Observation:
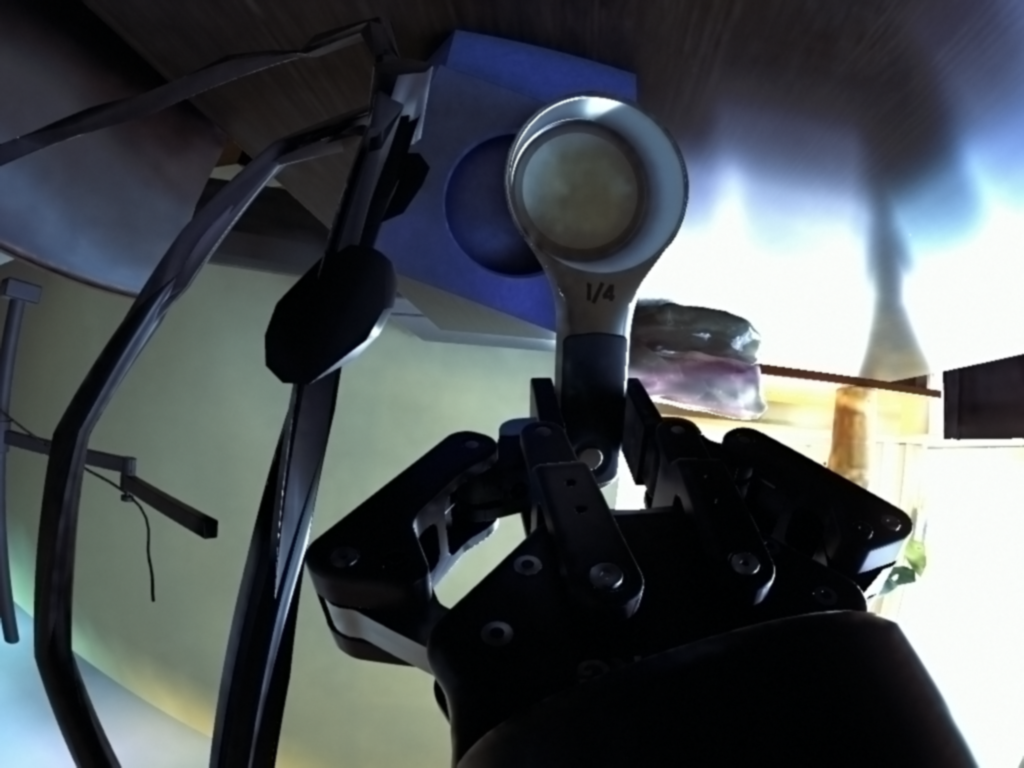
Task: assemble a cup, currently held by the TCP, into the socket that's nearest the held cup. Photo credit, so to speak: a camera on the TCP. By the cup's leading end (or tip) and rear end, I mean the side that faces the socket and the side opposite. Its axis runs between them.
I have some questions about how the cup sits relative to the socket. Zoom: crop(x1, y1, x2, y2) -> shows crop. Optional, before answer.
crop(310, 40, 700, 430)
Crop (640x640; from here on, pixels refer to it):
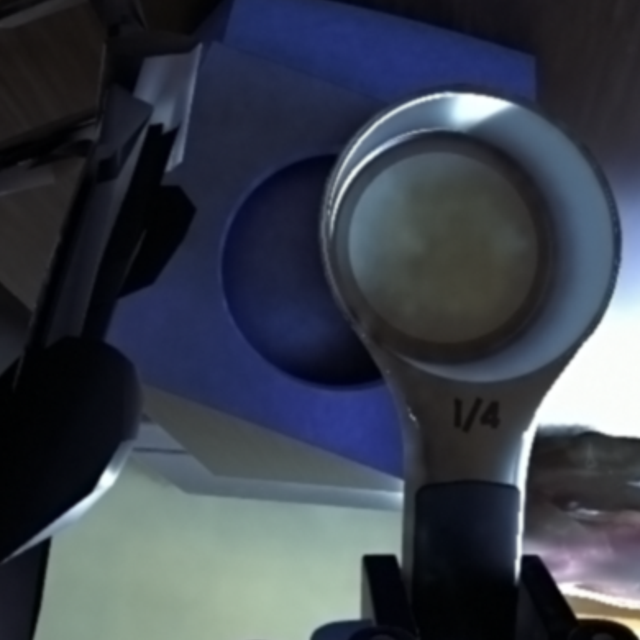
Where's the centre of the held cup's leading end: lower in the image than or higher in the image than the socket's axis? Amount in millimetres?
higher, 5 mm
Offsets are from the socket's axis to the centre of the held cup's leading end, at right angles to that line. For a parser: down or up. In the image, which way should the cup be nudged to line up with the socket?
down
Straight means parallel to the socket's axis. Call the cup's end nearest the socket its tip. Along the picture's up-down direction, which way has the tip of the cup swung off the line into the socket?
Downward
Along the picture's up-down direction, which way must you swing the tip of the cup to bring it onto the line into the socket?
Upward
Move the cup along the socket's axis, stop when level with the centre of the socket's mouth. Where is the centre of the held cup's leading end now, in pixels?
(439, 248)
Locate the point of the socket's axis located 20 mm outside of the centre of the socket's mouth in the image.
(352, 263)
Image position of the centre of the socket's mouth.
(344, 267)
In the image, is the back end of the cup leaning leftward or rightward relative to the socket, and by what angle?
Rightward, 4°
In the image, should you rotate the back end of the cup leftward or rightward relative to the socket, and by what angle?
Leftward, 4°
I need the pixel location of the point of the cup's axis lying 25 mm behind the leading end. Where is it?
(481, 234)
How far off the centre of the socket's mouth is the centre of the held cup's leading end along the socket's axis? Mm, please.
Unclear from nearly end-on: about 0 to 19 mm. A side view would help.
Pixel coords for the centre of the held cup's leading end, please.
(445, 246)
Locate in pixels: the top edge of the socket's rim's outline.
(345, 144)
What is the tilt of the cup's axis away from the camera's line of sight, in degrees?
17°
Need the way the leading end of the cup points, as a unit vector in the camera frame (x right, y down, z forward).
[-0.13, -0.29, 0.95]
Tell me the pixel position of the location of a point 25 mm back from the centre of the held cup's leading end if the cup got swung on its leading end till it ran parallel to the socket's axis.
(472, 239)
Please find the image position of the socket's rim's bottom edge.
(344, 391)
